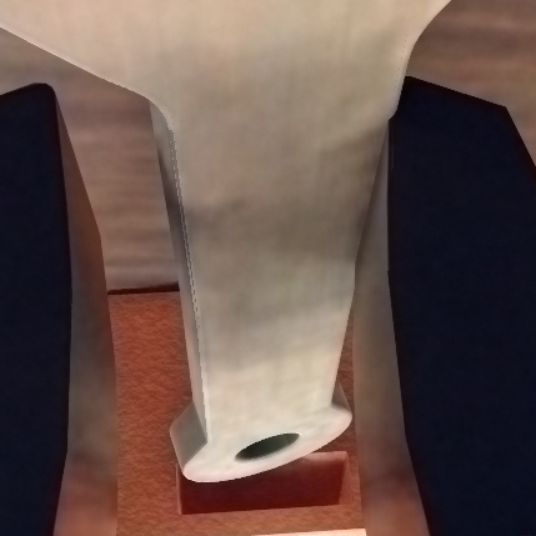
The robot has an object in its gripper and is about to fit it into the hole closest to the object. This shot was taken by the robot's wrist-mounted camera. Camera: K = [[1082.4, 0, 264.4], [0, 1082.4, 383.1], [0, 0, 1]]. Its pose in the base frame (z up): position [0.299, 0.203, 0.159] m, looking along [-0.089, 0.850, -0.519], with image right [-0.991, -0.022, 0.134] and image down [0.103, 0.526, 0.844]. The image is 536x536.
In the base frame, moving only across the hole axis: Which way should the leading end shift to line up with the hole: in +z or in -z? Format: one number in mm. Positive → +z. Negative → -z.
1.9

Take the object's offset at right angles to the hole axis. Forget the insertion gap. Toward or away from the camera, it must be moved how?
Toward the camera

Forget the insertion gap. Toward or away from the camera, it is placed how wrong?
Too far away from the camera

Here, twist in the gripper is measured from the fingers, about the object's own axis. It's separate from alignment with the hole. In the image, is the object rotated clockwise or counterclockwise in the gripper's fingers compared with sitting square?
counterclockwise

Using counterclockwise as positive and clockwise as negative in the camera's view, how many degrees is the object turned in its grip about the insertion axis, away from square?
+17°

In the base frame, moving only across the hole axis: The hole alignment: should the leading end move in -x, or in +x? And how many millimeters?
-x, 0.6 mm

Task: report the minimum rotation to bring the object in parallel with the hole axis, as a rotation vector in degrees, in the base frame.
[12, 0, -2]

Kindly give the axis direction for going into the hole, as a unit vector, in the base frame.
[0.00, 1.00, 0.00]

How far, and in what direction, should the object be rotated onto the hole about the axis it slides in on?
14 degrees clockwise

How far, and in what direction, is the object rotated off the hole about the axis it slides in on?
14 degrees counterclockwise

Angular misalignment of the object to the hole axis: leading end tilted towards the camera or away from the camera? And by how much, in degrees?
away, 12°

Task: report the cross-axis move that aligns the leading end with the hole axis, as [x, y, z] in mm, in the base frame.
[-0.6, 0.0, 1.9]
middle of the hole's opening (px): (264, 482)
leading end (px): (260, 450)
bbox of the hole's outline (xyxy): [175, 450, 354, 515]
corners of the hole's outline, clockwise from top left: (175, 461), (347, 450), (354, 503), (177, 515)
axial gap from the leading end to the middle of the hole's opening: 7.4 mm
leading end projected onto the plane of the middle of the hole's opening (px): (259, 472)
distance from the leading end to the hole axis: 1.9 mm
